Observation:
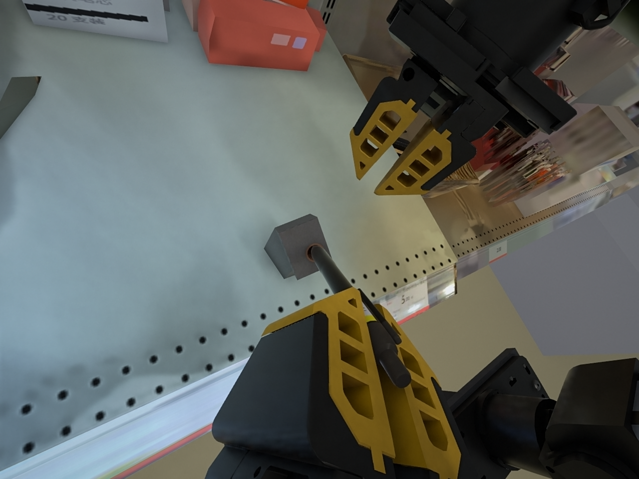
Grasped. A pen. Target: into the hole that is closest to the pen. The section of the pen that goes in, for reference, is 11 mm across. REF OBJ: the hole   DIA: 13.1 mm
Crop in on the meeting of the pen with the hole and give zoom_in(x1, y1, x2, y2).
zoom_in(250, 200, 350, 300)
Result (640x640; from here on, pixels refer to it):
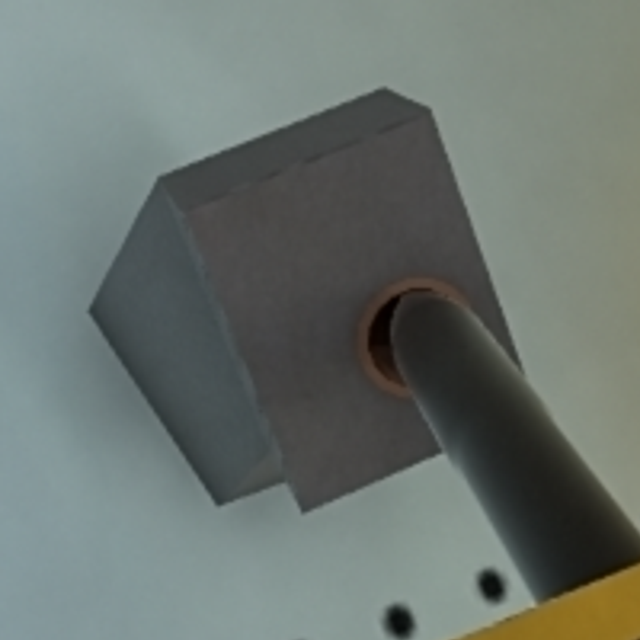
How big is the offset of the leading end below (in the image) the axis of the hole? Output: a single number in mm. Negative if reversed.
-4.9
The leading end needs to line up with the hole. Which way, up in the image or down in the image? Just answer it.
down
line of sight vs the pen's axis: 20°
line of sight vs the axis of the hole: 20°
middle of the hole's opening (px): (417, 338)
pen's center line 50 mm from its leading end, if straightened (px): (530, 417)
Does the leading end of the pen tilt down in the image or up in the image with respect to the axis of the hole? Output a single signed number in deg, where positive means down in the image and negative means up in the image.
-3
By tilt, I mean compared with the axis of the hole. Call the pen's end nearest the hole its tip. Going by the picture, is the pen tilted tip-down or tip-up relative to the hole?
tip-up
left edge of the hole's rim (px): (367, 341)
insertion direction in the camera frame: [-0.26, -0.20, 0.95]
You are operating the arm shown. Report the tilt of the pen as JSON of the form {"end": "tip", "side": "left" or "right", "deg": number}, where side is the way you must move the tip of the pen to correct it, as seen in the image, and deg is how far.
{"end": "tip", "side": "left", "deg": 3}
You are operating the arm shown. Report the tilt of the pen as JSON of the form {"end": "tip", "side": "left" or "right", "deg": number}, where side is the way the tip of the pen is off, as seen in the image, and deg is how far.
{"end": "tip", "side": "right", "deg": 3}
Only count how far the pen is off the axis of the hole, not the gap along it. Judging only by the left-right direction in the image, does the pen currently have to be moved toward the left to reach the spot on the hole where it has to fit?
No
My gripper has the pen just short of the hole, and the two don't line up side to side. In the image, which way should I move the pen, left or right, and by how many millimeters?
Right, 1.2 mm
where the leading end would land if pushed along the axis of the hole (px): (408, 301)
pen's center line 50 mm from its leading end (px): (507, 442)
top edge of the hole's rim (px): (417, 287)
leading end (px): (411, 303)
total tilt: 4°
